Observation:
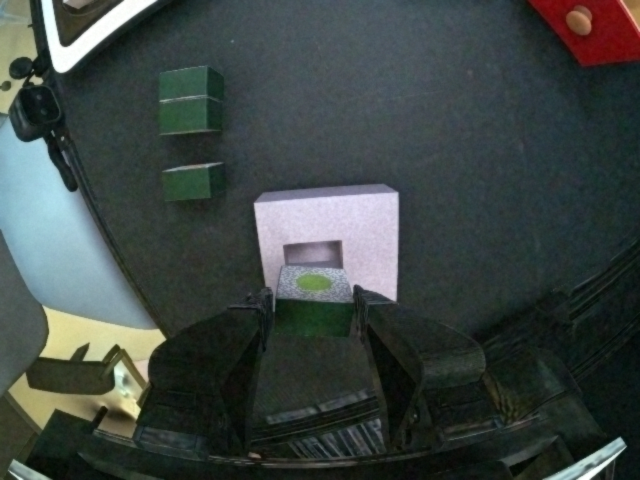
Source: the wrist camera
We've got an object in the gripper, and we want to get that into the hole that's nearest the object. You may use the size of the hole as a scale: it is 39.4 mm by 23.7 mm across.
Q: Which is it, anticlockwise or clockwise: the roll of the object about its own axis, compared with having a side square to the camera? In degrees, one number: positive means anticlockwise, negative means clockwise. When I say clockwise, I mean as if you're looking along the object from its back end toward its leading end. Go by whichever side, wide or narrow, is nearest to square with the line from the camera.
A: -6
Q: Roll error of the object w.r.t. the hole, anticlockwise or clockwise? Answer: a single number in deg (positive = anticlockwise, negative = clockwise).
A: -9
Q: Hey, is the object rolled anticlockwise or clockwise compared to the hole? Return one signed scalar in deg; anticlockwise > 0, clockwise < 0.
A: -9
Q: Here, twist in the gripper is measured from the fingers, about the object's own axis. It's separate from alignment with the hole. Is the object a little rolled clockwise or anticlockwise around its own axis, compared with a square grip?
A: Clockwise
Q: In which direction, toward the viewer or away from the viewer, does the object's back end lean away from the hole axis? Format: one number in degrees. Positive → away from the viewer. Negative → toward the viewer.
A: 1
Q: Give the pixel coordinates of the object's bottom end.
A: (311, 282)
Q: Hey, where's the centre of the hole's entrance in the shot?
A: (313, 258)
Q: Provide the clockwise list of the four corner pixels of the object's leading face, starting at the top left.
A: (281, 264), (345, 268), (341, 299), (280, 295)
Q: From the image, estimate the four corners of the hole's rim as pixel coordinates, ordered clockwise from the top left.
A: (282, 244), (342, 239), (343, 272), (286, 276)
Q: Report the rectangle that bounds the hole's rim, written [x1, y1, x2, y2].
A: [282, 239, 343, 276]
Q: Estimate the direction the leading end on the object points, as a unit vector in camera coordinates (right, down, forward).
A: [-0.04, -0.34, 0.94]
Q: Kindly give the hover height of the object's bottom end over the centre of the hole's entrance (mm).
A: 29.0
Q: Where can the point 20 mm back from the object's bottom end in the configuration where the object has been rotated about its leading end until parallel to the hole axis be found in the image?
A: (312, 299)
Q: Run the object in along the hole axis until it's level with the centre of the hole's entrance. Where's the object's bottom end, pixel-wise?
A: (311, 263)
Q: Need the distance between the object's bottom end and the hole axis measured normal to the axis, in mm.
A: 3.9
